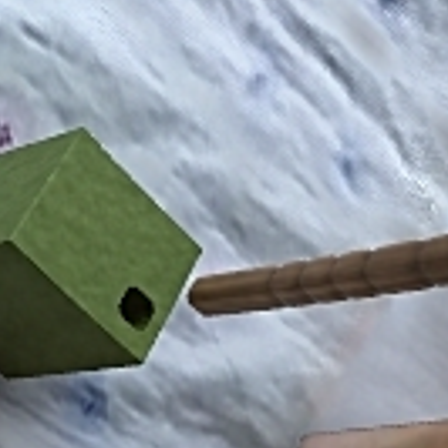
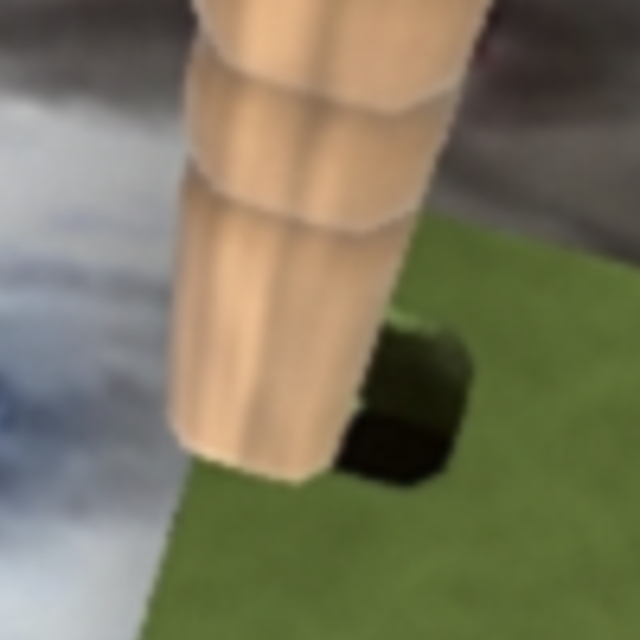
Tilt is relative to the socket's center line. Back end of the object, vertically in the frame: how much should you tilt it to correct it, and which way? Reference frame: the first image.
1.5°, up
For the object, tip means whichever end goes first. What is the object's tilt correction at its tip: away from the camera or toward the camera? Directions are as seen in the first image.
The tip needs 8.7° toward the camera.
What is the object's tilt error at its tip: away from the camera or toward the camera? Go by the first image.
The tip is off by 8.7° away from the camera.
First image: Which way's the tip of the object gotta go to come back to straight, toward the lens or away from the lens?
Toward
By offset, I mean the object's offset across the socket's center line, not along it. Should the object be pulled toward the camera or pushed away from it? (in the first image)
pulled
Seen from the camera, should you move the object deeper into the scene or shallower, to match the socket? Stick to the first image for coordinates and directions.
Shallower
